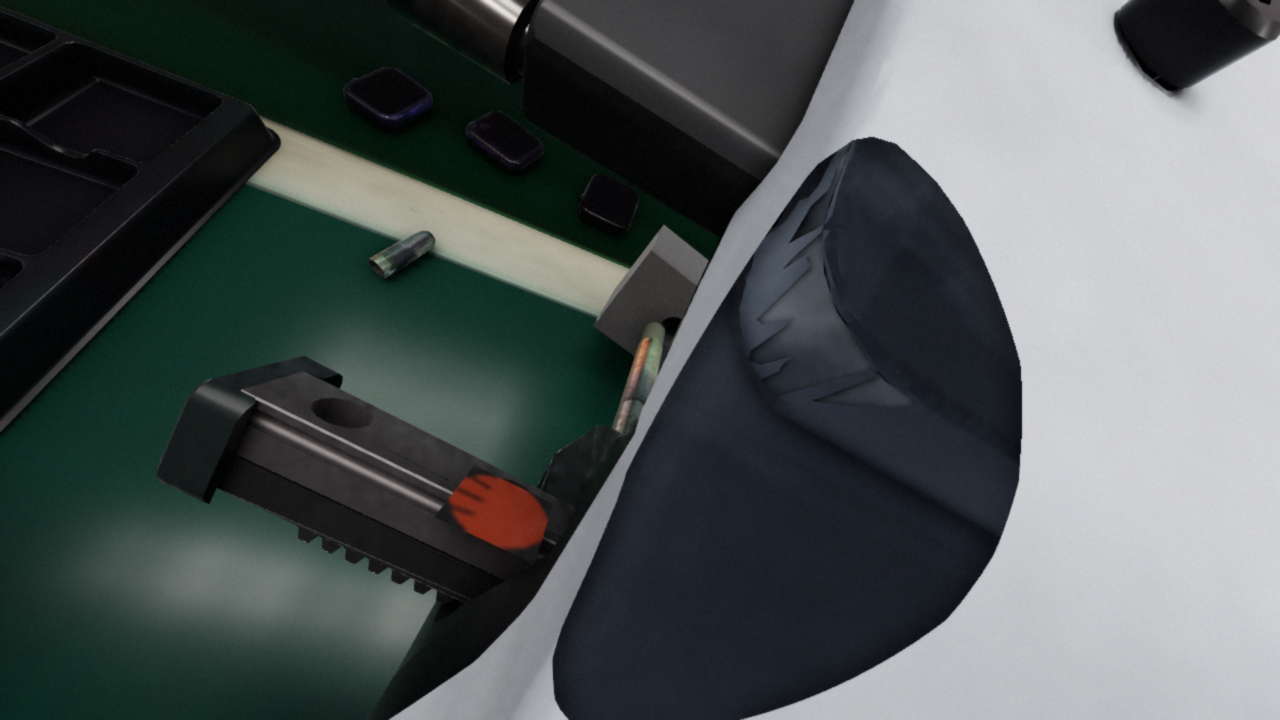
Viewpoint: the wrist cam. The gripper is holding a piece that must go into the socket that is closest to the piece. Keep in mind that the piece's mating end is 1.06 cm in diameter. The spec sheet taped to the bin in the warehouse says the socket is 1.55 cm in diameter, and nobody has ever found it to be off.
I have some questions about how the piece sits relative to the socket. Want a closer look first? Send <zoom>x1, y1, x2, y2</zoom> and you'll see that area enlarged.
<zoom>590, 250, 720, 380</zoom>
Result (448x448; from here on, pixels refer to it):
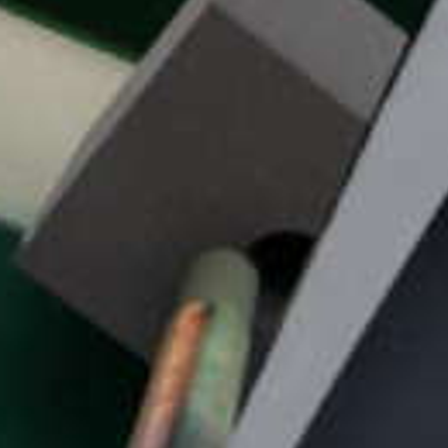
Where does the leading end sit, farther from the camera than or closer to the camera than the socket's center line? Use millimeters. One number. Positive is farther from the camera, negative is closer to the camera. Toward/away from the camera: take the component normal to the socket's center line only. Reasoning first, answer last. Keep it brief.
Leading end at (224, 277), socket at (289, 284)
Gap along the axis ≈ 3.6 mm
Pushed straight in, it lands at (227, 266)
Its miss has a component of 3.3 px closer to the camera
Scale that way ≈ 6.69 px/mm
Offset = 3.3 / 6.69 = 0.5 mm
So: -0.5
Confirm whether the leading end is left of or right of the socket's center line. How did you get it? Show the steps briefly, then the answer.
Leading end at (224, 277), socket at (289, 284)
Gap along the axis ≈ 3.6 mm
Pushed straight in, it lands at (227, 266)
Its miss has a component of 64.6 px left
Scale that way ≈ 7.33 px/mm
Offset = 64.6 / 7.33 = 8.8 mm
So: left
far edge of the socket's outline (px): (277, 334)
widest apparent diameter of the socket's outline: 114 px
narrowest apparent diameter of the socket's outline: 103 px
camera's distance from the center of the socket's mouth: 21.3 cm
